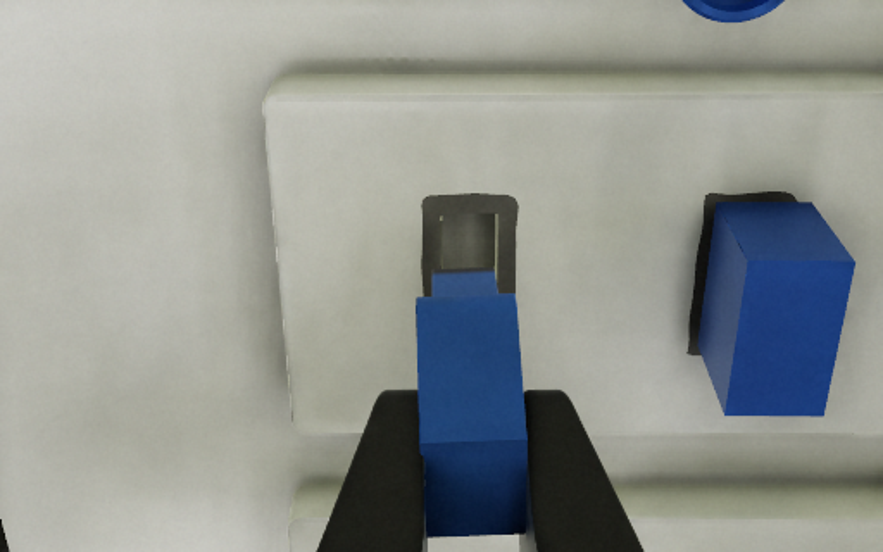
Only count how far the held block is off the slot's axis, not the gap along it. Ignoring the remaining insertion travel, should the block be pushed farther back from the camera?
Yes.
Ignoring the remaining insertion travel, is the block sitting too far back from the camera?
No.
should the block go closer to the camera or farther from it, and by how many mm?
farther from the camera, 5 mm
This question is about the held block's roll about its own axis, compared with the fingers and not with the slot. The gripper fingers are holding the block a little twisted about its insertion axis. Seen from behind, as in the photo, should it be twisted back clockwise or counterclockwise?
Clockwise
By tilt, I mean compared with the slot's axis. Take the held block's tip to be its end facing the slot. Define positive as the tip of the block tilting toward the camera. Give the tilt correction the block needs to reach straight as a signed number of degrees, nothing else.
4
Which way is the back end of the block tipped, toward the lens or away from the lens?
Toward the lens
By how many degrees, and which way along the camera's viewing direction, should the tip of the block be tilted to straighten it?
4° toward the camera
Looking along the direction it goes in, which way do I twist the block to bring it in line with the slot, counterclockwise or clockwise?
Twist it 2° clockwise.
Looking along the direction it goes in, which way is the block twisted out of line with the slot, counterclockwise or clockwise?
It's twisted 2° counterclockwise out of line.
